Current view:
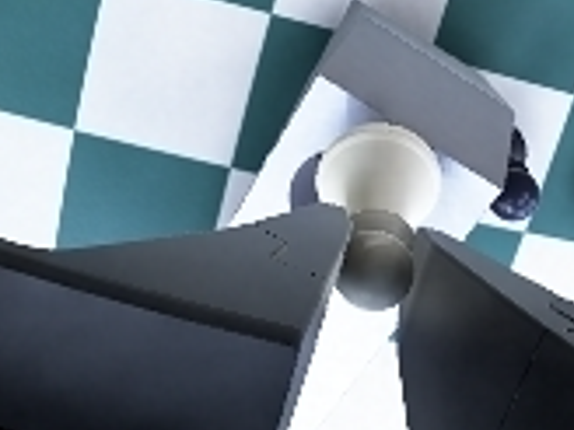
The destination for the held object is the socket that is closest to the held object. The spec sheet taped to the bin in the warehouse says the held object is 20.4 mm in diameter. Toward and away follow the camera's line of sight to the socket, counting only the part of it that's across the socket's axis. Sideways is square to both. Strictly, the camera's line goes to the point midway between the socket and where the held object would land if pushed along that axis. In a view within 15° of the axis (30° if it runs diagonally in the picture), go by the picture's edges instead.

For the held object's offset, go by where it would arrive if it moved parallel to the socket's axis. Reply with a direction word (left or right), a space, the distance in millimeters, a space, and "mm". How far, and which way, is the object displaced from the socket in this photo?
right 2.1 mm
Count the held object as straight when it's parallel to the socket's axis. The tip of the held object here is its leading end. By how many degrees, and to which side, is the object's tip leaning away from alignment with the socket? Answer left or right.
11 degrees, left
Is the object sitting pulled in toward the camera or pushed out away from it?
Pulled in toward the camera, 9.8 mm.
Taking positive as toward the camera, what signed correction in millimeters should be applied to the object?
-9.8 mm
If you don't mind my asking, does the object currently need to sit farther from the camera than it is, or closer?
farther
